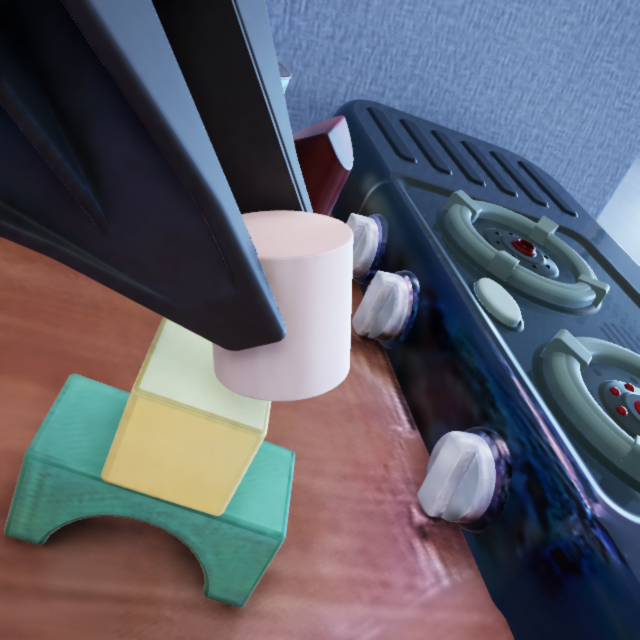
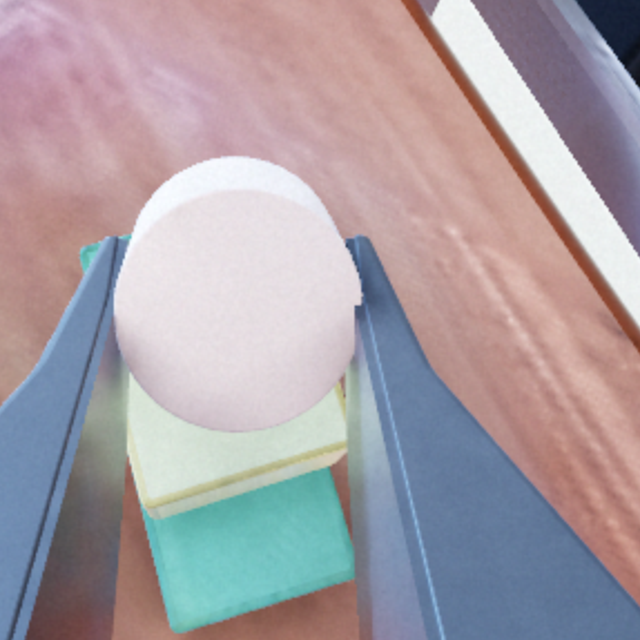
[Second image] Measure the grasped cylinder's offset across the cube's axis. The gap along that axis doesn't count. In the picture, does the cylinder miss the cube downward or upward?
It misses upward in the picture.
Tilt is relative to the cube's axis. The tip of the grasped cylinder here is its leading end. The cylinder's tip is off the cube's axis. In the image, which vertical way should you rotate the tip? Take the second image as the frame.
Down
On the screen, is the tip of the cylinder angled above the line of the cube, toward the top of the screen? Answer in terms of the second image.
Yes
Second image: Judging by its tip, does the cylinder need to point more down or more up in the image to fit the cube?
down
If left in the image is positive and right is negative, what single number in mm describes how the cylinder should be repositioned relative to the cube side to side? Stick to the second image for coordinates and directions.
+1.0 mm
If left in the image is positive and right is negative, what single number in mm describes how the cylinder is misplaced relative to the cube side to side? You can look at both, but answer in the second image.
-1.0 mm
